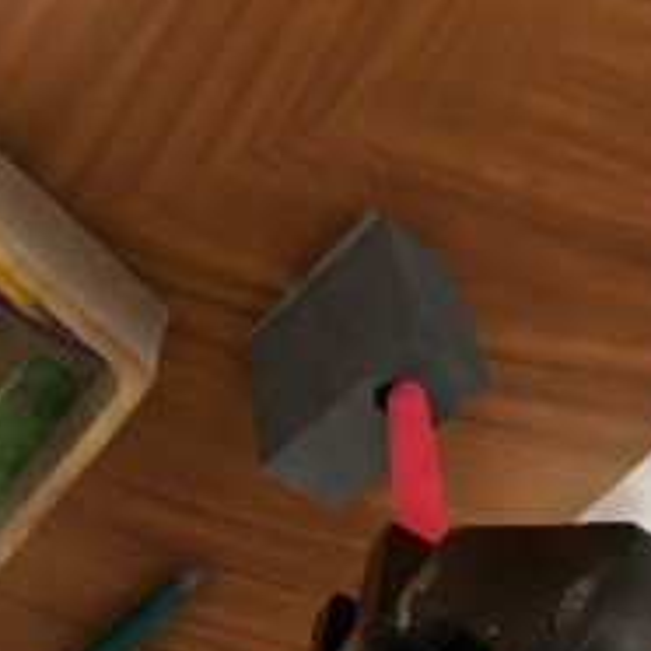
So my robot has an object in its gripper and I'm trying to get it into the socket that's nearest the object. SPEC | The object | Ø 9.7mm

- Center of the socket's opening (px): (395, 396)
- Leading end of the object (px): (405, 392)
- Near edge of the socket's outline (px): (391, 380)
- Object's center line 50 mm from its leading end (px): (419, 513)
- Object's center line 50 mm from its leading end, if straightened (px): (447, 546)
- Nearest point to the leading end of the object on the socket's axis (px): (397, 404)
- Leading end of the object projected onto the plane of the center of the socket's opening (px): (403, 383)

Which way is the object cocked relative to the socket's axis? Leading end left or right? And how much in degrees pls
Right, 4 degrees

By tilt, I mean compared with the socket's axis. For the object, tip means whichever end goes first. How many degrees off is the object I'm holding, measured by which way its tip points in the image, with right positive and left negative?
4°

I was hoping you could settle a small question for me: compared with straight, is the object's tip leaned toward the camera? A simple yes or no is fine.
No

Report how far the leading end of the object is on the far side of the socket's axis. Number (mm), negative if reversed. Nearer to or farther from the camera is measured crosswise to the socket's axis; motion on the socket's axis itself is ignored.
-3.3
